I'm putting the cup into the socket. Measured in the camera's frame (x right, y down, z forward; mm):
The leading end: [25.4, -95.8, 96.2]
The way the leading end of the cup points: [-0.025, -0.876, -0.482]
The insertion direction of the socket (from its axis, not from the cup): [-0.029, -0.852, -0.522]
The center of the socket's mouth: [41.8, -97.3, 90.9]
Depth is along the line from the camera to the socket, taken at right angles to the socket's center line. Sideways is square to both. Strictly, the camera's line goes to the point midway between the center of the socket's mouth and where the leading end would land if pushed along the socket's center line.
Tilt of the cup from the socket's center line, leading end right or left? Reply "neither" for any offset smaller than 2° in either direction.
neither
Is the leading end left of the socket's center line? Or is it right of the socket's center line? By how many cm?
1.69 cm left
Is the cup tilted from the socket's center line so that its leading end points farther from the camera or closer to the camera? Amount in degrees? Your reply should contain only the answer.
3° farther
